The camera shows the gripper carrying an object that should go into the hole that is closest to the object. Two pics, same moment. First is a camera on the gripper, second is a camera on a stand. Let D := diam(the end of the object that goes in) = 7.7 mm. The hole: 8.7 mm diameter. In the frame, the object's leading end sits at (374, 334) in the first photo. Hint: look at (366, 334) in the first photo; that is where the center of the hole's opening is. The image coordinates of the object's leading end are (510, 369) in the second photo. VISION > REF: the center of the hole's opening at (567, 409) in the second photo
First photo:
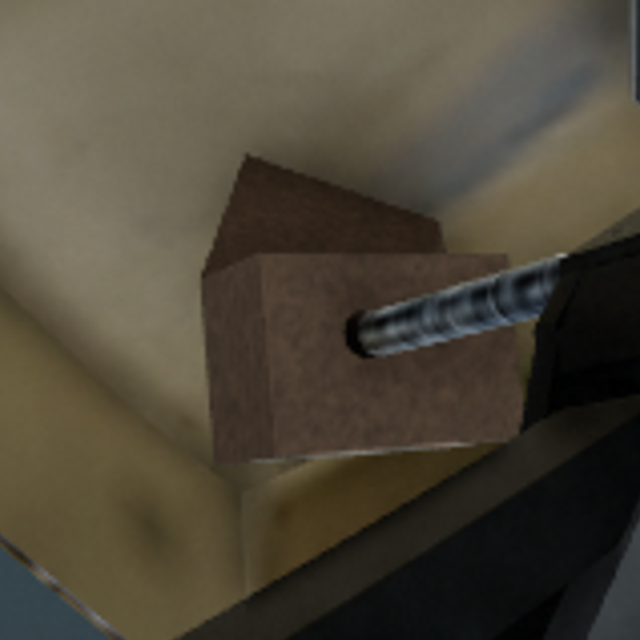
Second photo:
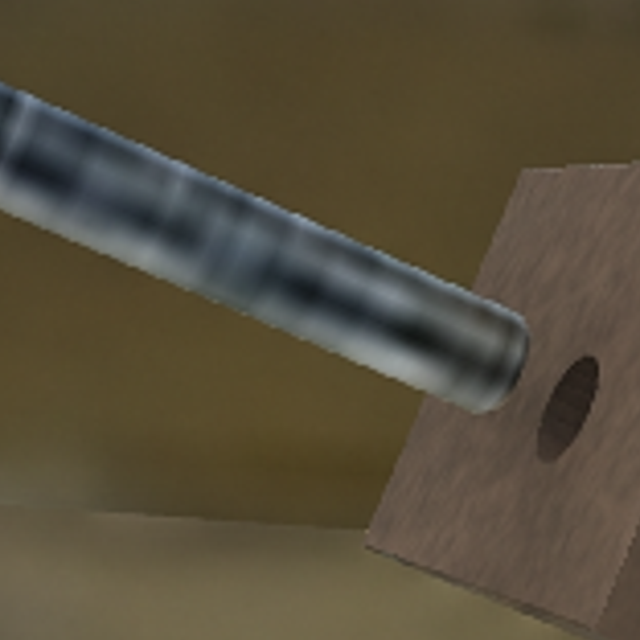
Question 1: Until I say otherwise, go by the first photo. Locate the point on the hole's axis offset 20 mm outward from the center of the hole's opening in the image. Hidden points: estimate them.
(423, 317)
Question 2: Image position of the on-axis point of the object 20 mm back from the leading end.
(441, 316)
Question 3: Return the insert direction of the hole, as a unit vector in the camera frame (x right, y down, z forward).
[-0.57, 0.18, 0.80]
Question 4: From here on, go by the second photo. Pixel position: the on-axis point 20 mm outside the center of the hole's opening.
(325, 298)
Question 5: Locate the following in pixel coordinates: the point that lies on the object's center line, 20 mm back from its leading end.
(255, 257)
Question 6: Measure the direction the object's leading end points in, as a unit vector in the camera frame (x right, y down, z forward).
[0.84, 0.38, 0.38]
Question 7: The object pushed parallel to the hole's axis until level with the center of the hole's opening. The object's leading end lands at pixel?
(578, 400)
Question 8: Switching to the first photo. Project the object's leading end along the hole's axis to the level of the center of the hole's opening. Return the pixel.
(358, 338)
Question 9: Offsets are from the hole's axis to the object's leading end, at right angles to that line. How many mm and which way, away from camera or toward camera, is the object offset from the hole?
1.7 mm toward the camera.
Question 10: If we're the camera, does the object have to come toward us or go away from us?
away from us
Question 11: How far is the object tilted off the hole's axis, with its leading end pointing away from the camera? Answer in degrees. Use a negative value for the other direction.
-4
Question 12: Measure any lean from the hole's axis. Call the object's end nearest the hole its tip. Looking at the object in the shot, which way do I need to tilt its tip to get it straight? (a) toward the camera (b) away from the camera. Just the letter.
b
